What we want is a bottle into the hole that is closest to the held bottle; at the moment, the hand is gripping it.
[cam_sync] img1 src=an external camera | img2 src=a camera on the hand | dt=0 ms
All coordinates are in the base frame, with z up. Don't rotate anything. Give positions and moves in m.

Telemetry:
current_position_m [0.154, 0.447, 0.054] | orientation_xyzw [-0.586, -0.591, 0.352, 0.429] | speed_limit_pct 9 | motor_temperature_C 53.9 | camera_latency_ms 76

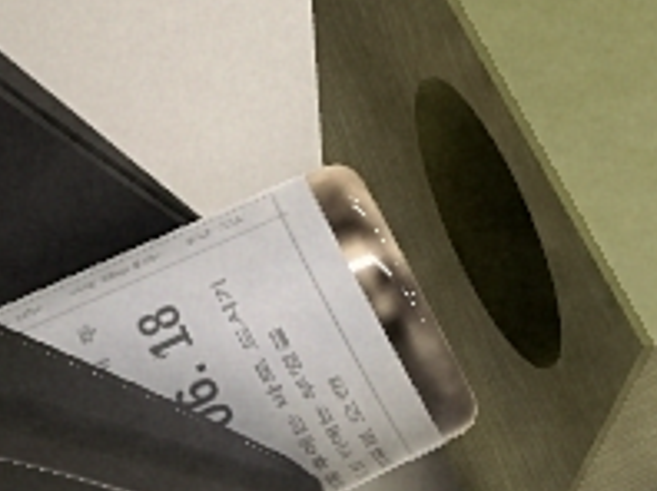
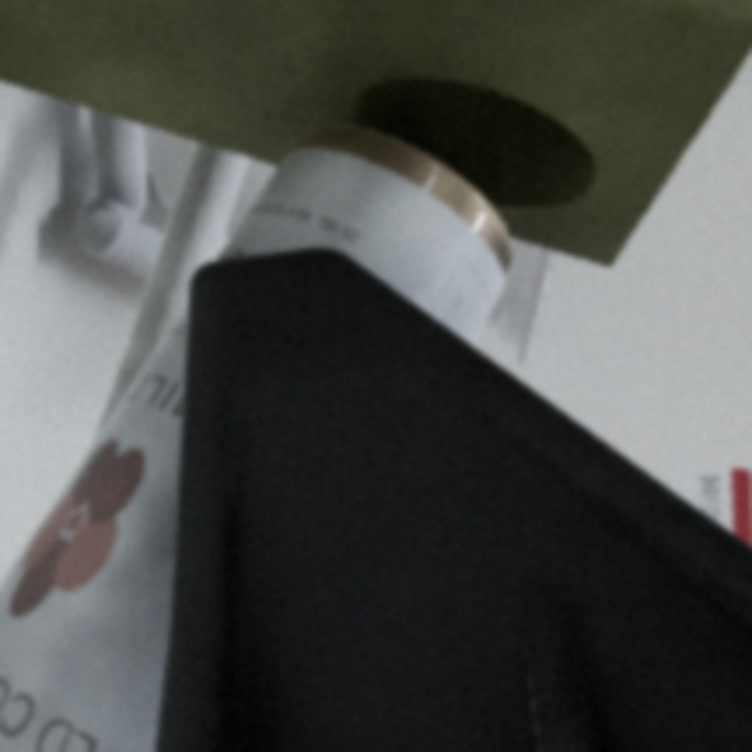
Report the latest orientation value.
[-0.586, -0.591, 0.352, 0.429]

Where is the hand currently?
[0.154, 0.447, 0.054]
